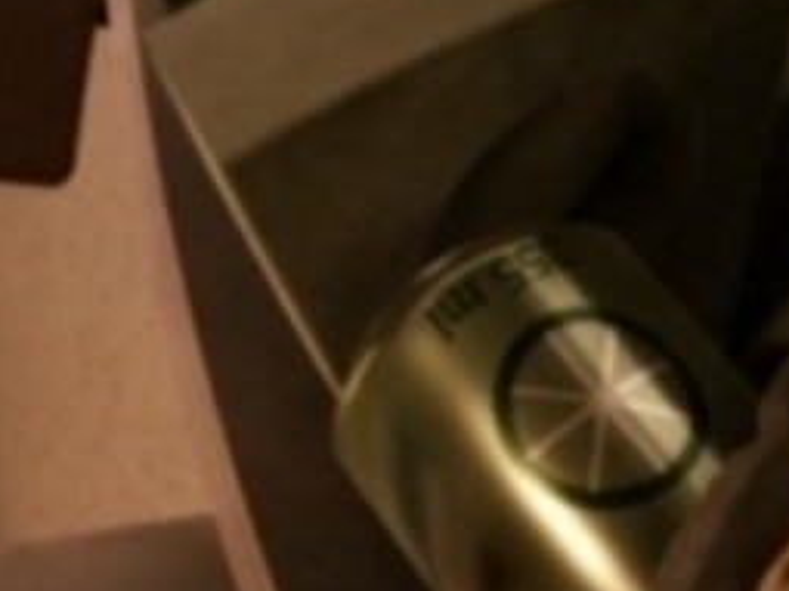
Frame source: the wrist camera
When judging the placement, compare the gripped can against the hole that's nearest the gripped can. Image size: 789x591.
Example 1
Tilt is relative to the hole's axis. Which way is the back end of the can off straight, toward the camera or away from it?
Away from the camera, by 7.8°.
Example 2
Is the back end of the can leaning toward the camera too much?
No
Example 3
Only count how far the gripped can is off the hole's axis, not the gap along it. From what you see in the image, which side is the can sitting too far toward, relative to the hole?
The left
